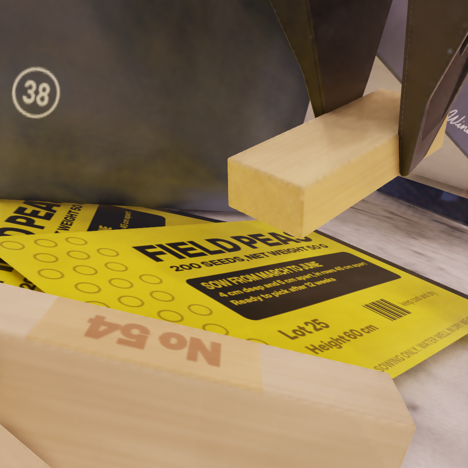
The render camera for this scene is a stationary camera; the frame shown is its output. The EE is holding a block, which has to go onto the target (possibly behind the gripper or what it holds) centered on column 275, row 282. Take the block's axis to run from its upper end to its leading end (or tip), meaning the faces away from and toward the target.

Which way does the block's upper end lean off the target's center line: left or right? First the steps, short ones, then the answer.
Leading end at (344, 174)
10 mm back along its center line: (347, 143)
If it were straight, that would be at (354, 142)
The difference has a component of 6.4 px left
At about 3.44 px/mm, that's 6.4 / 3.44 = 1.9 mm
Its upper end leans asin(1.9 / 10) = 11° that way, so its leading end points right
Answer: left

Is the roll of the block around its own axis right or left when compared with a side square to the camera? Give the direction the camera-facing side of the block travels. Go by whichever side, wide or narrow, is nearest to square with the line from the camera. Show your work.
Across its leading end, its midline runs from (311, 162) to (381, 187)
Square to the camera, that would run from (302, 171) to (387, 177)
So it's rolled about 32° left
Answer: left

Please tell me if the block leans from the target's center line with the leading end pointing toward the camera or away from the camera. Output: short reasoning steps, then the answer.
If it were straight, the block would be seen about 83° from end-on
It's seen about 64° from end-on
Its upper end leans 83 - 64 = 19° toward the camera, so its leading end points away from the camera
Answer: away

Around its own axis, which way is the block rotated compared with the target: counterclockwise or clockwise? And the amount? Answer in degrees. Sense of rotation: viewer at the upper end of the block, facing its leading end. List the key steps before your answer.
Across its leading end, its midline runs from (311, 162) to (381, 187)
Matched to the target, that would run from (310, 162) to (381, 187)
So it's rolled about 1° clockwise
Answer: clockwise, 1°

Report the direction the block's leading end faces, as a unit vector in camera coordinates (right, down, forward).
[0.01, 0.84, 0.54]

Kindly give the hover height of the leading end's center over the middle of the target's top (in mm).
39.1 mm

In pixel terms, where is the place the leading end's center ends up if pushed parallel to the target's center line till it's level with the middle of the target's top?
(308, 292)

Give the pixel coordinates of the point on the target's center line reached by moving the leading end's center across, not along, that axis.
(309, 164)
